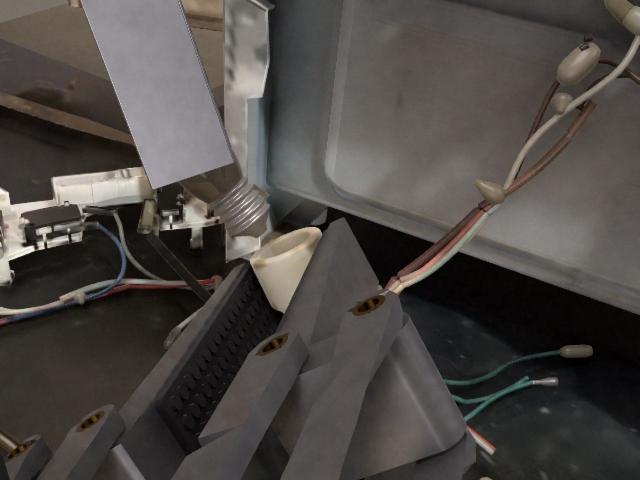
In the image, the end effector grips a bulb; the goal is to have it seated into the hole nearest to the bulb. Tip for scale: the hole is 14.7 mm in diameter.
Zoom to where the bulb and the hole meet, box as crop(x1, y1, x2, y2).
crop(180, 110, 380, 310)
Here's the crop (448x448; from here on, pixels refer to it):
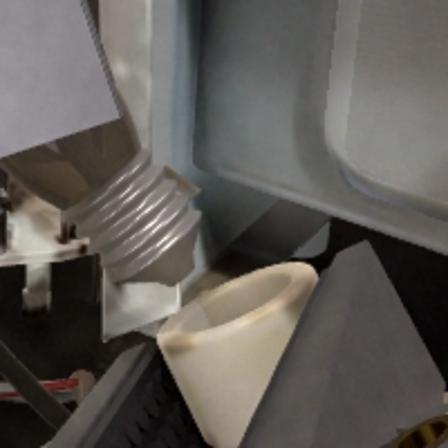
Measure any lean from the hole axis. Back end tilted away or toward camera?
away
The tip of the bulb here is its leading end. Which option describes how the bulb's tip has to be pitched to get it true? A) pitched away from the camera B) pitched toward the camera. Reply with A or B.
A
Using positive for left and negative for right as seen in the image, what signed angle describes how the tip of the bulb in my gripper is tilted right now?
-14°
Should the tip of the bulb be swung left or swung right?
It should be swung left.
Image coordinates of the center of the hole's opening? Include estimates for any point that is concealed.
(233, 300)
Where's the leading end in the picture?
(183, 278)
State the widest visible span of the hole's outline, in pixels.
123 px
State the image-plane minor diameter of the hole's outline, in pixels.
31 px
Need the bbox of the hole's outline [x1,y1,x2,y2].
[177, 271, 289, 331]
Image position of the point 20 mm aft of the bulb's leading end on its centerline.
(80, 151)
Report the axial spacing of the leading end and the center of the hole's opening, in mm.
5 mm
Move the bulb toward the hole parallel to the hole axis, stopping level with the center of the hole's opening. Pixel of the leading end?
(200, 314)
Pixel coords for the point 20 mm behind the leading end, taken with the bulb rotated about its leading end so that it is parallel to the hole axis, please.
(113, 132)
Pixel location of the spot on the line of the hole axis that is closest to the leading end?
(216, 264)
